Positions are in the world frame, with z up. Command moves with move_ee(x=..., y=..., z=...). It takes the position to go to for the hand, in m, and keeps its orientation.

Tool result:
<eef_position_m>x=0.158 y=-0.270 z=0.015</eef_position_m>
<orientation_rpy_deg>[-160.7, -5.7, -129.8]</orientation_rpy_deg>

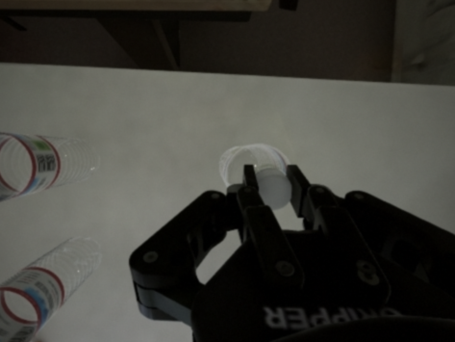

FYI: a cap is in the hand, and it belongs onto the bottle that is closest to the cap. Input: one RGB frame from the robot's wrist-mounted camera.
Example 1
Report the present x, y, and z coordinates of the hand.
x=0.158 y=-0.270 z=0.015
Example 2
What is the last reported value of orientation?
[-160.7, -5.7, -129.8]
